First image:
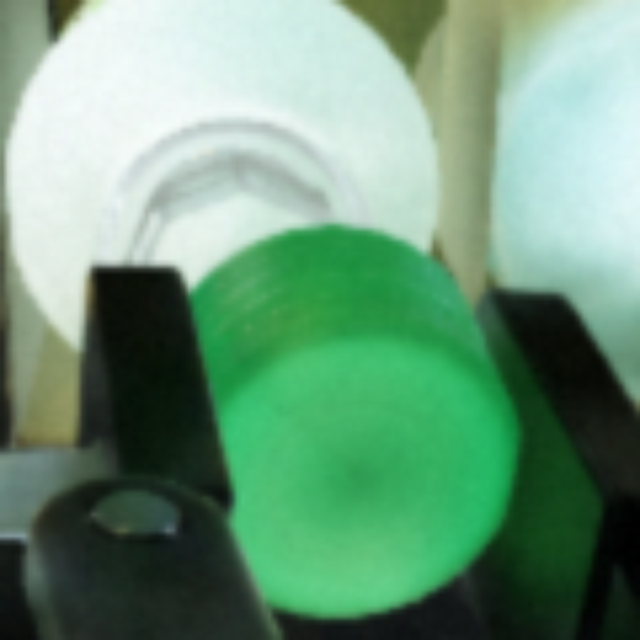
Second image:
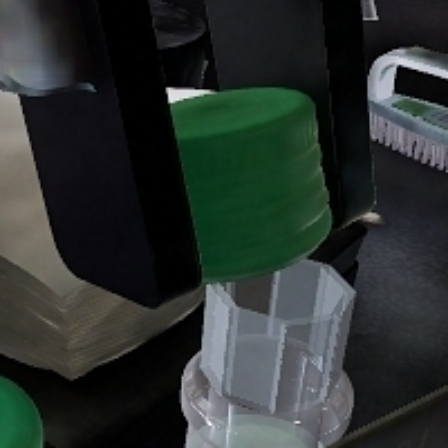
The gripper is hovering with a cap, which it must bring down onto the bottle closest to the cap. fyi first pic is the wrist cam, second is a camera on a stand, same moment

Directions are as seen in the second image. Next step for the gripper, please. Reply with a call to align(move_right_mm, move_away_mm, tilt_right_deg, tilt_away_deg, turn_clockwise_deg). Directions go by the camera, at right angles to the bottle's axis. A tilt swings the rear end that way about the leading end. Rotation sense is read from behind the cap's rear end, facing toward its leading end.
align(6.5, 1.8, 15, -6, 0)
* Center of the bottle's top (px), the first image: (244, 300)
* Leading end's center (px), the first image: (317, 364)
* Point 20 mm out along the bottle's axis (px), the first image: (254, 352)
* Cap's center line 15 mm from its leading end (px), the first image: (348, 459)
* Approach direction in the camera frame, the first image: [0.09, -0.20, 0.98]
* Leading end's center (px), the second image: (236, 248)
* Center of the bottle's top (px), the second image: (281, 286)
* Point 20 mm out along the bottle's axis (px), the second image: (300, 146)
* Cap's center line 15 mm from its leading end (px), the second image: (216, 135)
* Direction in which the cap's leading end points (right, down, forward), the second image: [0.16, 0.87, 0.46]
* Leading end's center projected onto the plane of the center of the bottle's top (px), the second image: (232, 287)
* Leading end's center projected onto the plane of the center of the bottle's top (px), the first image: (312, 348)
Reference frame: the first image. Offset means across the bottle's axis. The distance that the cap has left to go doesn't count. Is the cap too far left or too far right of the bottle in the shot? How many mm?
Right, 5.6 mm
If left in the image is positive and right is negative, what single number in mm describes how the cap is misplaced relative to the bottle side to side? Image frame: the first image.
-5.6 mm
